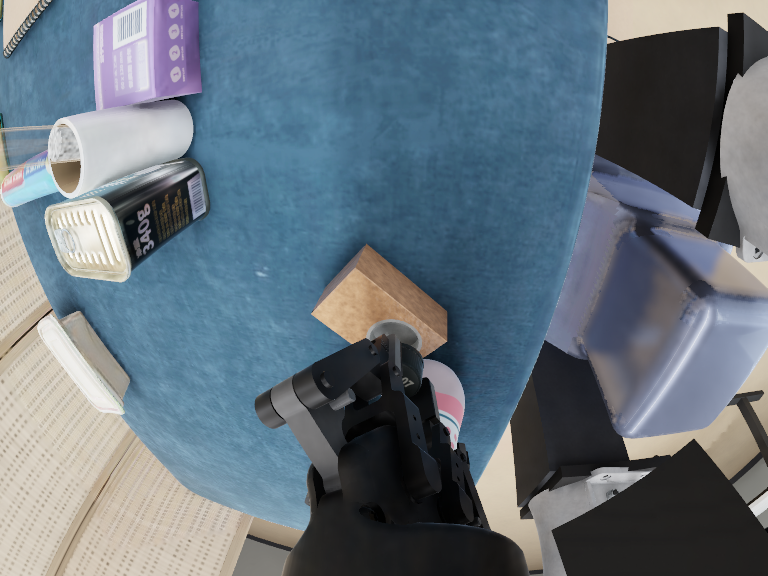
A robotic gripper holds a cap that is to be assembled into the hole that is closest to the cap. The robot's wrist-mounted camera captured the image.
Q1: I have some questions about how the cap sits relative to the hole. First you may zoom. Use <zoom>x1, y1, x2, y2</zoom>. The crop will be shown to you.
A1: <zoom>350, 290, 460, 400</zoom>
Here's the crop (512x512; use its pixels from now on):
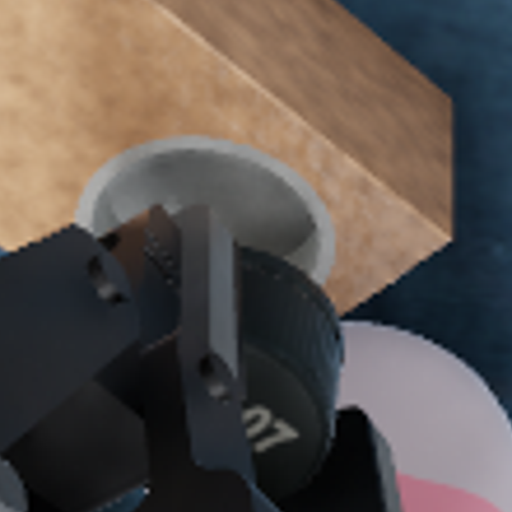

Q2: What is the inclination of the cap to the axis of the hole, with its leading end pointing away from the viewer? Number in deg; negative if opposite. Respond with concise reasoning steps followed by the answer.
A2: Leading end at (227, 340)
10 mm back along its center line: (219, 386)
If it were straight, that would be at (218, 394)
The difference has a component of 7.7 px toward the viewer
At about 5.19 px/mm, that's 7.7 / 5.19 = 1.5 mm
Its rear end leans asin(1.5 / 10) = 9° that way, so its leading end points away from the viewer
Answer: 9

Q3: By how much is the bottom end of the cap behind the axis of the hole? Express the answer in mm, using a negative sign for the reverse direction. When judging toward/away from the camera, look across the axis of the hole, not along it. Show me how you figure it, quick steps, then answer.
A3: Leading end at (227, 340), hole at (204, 239)
Gap along the axis ≈ 20.2 mm
Pushed straight in, it lands at (244, 240)
Its miss has a component of 6.9 px toward the viewer
Scale that way ≈ 5.14 px/mm
Offset = 6.9 / 5.14 = 1.3 mm
Answer: -1.3
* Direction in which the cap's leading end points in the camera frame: [0.15, -0.41, 0.90]
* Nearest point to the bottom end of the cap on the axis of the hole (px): (184, 339)
